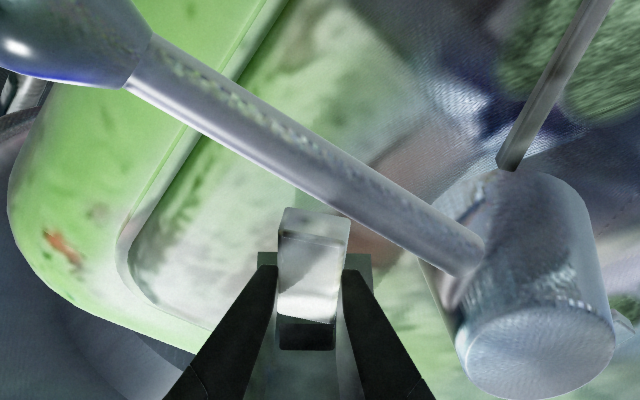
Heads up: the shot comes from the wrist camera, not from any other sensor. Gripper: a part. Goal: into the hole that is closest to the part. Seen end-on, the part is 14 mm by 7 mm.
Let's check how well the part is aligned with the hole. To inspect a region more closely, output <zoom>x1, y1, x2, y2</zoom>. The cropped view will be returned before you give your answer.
<zoom>230, 160, 470, 400</zoom>
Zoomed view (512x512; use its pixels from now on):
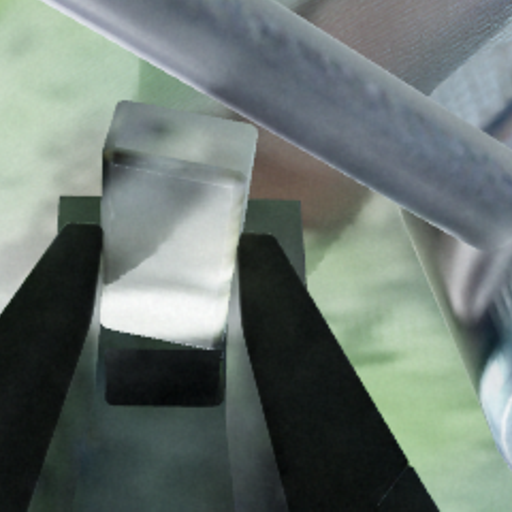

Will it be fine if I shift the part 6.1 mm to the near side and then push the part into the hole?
Not yet. That move goes the wrong way. Twist the part 12° counterclockwise, as seen from its tail end. Shift the part 6.1 mm to the far side. Then slide it straight in.

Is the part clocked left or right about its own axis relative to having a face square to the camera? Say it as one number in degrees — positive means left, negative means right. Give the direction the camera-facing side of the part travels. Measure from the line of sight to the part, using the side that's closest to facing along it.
8

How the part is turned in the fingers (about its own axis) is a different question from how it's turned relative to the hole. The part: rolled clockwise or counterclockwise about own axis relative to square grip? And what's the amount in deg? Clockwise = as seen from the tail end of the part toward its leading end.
10° clockwise
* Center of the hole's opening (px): (164, 377)
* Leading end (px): (165, 316)
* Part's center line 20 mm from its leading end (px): (173, 216)
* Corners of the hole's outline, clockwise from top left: (105, 348), (222, 350), (224, 407), (103, 405)
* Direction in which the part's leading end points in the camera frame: [-0.06, 0.63, 0.77]
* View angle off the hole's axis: 28°
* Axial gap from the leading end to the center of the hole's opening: 25.3 mm
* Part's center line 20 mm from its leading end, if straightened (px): (172, 214)
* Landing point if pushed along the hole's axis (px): (158, 420)
